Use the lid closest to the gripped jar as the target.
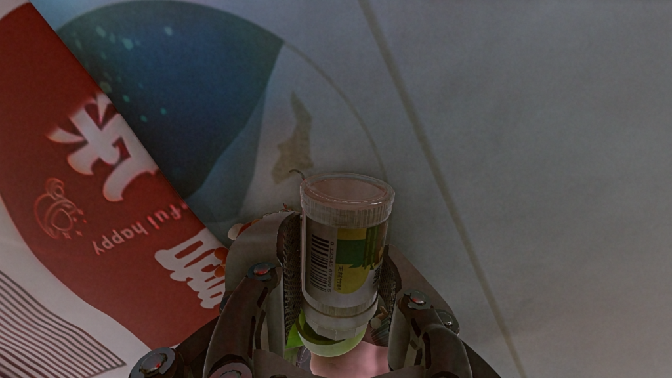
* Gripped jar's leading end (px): (337, 308)
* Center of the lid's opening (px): (330, 309)
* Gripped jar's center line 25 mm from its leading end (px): (340, 273)
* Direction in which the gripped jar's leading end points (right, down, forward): [-0.06, 0.93, 0.35]
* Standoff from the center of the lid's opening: 6.6 mm
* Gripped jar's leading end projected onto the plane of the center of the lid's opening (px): (339, 317)
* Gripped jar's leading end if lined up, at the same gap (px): (328, 301)

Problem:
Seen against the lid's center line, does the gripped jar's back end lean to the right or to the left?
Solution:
Right

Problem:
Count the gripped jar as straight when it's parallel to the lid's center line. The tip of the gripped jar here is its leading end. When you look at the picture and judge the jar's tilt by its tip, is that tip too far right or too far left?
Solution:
The tip is too far left.

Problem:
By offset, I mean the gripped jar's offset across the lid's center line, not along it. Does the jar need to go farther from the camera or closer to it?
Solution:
Farther from the camera, by 7.1 mm.

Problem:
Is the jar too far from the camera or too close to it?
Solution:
Too close to the camera, by 7.1 mm.

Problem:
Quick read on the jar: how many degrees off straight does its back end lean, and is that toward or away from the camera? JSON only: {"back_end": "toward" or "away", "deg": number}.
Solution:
{"back_end": "toward", "deg": 2.9}

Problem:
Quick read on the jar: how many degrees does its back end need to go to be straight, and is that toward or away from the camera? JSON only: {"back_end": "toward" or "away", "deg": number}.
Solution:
{"back_end": "away", "deg": 2.9}
